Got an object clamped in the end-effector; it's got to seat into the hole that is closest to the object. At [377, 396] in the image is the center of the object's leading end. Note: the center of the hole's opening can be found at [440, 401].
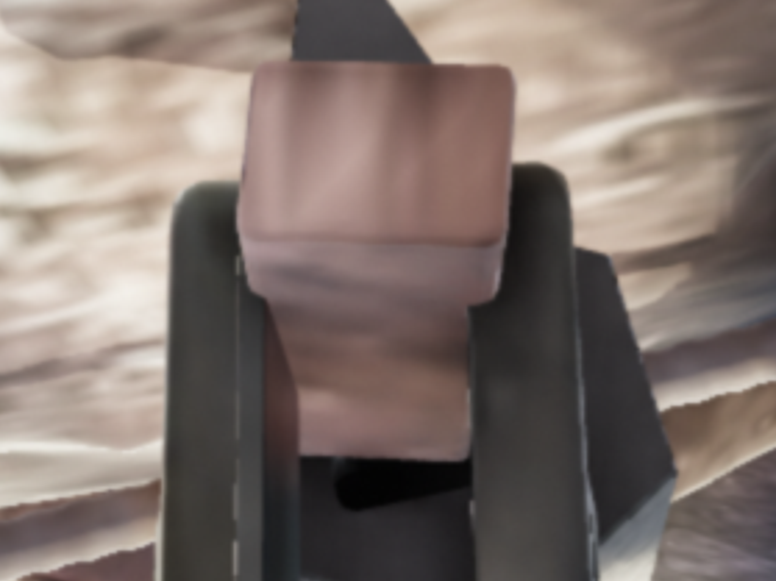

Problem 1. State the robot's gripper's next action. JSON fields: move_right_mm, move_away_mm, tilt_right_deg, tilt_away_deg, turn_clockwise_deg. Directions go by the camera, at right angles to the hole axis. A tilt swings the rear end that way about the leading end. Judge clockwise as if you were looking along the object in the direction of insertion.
{"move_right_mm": 4.8, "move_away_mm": 0.4, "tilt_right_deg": -1, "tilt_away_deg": 8, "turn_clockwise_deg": -15}
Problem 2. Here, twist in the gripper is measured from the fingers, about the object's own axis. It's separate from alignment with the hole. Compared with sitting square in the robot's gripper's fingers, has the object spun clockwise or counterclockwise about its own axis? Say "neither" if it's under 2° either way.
clockwise
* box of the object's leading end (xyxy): [279, 328, 474, 466]
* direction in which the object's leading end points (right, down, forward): [0.06, 0.41, 0.91]
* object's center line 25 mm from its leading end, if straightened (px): [365, 255]
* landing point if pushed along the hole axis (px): [378, 409]
